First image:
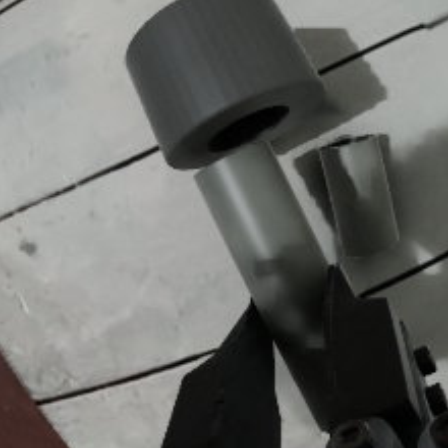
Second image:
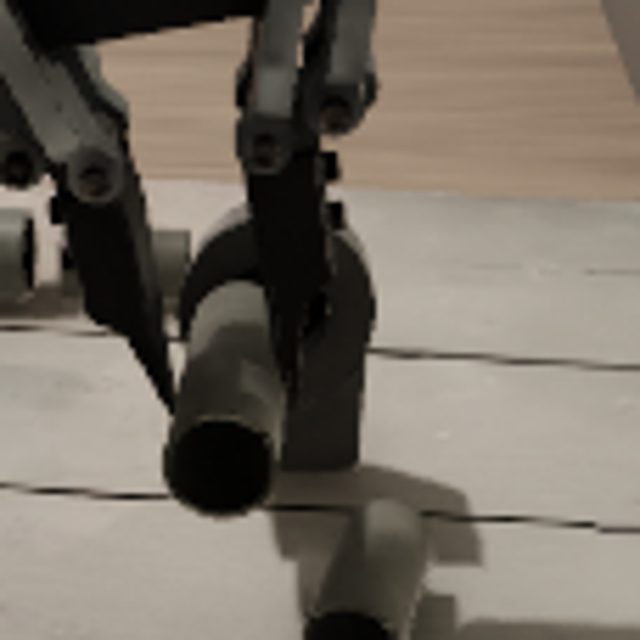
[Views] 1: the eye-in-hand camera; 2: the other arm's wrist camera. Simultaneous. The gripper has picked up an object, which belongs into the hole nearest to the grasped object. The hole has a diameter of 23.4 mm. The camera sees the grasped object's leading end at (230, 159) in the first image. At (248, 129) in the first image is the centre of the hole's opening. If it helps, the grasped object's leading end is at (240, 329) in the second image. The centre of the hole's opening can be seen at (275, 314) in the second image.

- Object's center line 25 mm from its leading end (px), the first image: (273, 246)
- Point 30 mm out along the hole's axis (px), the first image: (301, 237)
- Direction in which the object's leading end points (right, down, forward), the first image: [-0.44, -0.89, 0.15]
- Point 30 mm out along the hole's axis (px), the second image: (271, 343)
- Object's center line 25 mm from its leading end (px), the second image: (235, 368)
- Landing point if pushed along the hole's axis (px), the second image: (241, 325)
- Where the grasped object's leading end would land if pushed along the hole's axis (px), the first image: (224, 145)
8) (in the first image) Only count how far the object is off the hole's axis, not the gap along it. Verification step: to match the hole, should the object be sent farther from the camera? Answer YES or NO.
NO
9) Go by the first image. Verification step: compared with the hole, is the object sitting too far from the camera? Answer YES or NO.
YES
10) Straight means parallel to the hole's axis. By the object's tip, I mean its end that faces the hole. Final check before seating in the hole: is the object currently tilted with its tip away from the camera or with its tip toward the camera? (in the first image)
It is tilted with its tip 7° toward the camera.
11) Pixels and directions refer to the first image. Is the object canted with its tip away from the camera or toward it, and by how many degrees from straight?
Tip toward the camera, 7°
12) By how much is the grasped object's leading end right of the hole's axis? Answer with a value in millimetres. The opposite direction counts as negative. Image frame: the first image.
-7
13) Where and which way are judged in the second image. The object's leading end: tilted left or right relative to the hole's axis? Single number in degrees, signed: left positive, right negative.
0
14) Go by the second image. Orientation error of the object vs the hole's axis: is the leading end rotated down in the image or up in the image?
Up
